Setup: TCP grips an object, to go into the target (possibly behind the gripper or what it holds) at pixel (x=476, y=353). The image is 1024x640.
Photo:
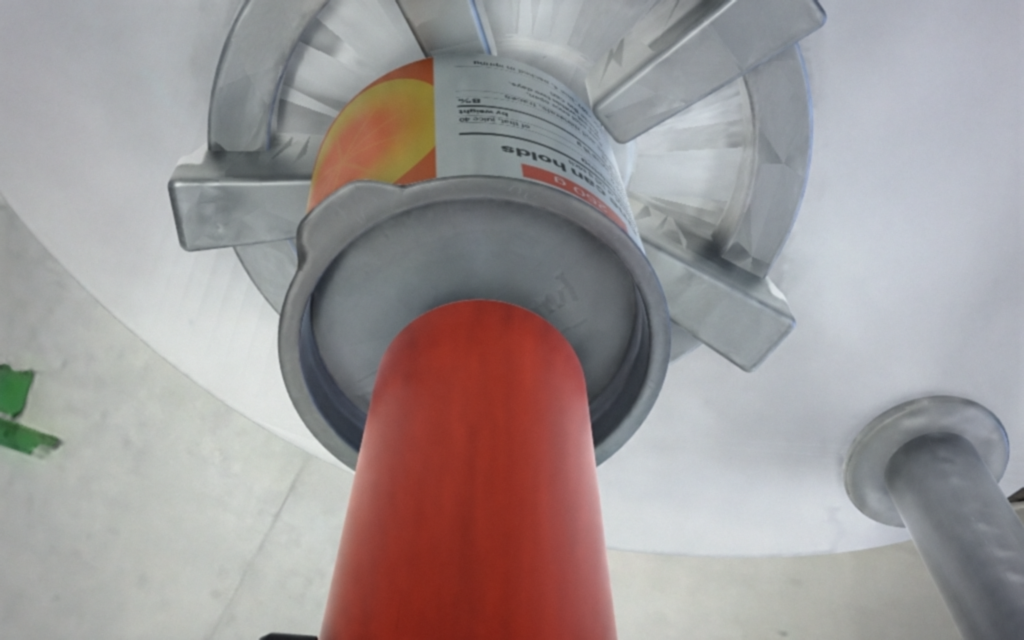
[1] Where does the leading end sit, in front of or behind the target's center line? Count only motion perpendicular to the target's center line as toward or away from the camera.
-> Behind
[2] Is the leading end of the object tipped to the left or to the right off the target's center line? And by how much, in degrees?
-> 2° right
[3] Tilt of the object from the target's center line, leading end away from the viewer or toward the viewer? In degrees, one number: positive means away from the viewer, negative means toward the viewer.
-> 7
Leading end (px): [480, 391]
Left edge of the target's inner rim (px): [300, 358]
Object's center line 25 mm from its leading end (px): [476, 473]
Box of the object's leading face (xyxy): [376, 296, 584, 479]
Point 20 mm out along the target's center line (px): [478, 425]
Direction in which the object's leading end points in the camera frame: [0.00, -0.43, 0.90]
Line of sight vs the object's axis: 29°
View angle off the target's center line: 34°
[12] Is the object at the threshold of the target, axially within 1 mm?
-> No
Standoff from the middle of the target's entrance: 8 mm
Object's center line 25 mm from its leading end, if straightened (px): [483, 491]
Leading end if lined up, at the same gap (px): [477, 382]
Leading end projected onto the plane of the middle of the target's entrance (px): [479, 362]
